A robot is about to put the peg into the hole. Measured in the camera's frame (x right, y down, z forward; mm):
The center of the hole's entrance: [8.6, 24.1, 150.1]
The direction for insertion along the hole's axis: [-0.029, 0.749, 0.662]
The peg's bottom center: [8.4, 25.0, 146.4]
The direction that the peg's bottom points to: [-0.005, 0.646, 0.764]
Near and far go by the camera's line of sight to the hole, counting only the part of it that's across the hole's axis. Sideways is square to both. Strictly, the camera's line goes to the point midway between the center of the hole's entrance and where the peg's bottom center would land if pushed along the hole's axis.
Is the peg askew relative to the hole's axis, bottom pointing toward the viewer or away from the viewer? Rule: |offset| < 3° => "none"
Away
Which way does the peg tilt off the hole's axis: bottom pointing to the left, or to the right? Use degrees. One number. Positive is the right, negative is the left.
0
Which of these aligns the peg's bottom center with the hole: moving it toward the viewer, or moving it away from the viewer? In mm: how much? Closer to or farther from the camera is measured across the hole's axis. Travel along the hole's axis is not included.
3.4 mm away
